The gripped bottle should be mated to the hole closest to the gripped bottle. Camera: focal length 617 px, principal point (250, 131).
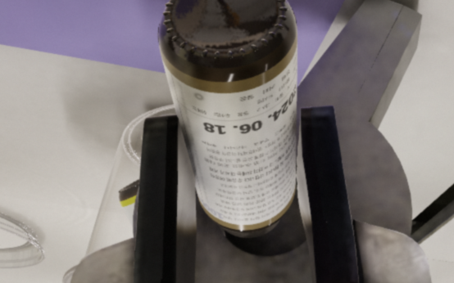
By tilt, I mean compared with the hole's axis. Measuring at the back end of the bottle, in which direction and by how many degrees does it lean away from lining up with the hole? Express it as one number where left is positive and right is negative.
-6°
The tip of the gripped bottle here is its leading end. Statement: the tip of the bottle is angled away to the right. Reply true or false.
false
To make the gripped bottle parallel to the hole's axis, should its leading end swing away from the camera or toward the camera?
Away
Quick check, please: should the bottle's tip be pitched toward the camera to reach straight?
No
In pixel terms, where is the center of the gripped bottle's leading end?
(248, 205)
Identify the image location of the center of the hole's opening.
(268, 204)
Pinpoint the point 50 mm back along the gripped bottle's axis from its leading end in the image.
(234, 86)
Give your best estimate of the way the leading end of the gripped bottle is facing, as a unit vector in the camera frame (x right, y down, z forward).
[0.05, 0.56, 0.82]
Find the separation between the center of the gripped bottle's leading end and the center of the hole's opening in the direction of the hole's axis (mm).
1.2 mm
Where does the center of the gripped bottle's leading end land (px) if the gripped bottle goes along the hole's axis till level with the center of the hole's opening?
(249, 207)
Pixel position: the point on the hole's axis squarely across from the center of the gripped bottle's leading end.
(267, 202)
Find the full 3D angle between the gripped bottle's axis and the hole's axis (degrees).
7°
